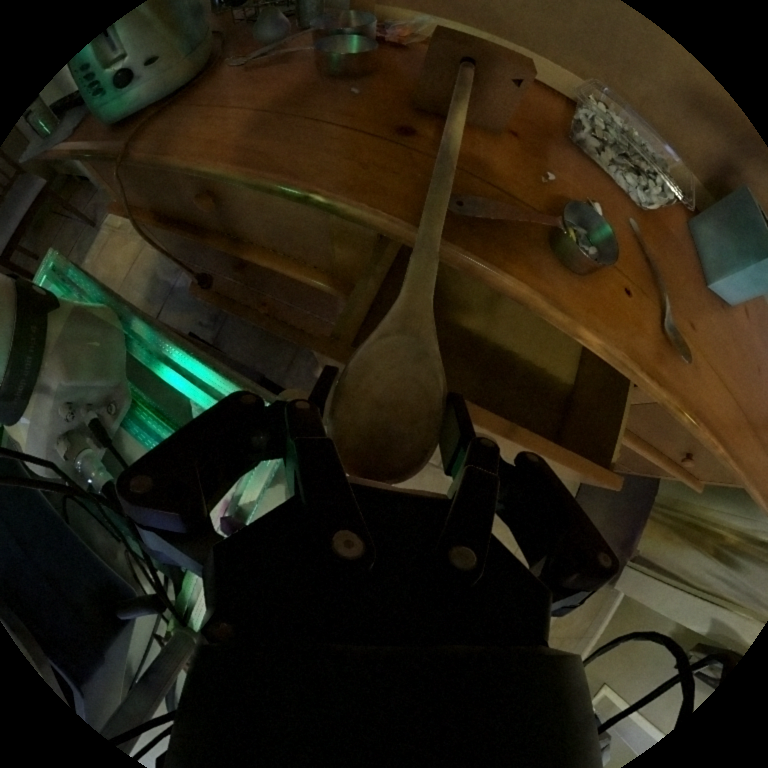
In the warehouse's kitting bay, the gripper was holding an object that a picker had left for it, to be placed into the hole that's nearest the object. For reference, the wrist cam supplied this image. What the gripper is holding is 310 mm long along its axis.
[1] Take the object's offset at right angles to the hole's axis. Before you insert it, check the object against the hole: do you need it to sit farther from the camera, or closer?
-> Farther
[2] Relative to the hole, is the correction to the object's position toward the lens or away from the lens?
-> Away from the lens
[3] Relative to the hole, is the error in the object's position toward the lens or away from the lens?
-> Toward the lens
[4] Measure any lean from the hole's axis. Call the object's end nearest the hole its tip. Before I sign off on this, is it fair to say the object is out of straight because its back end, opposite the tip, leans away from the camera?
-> Yes
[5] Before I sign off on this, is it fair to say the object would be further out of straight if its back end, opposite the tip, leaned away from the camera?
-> Yes
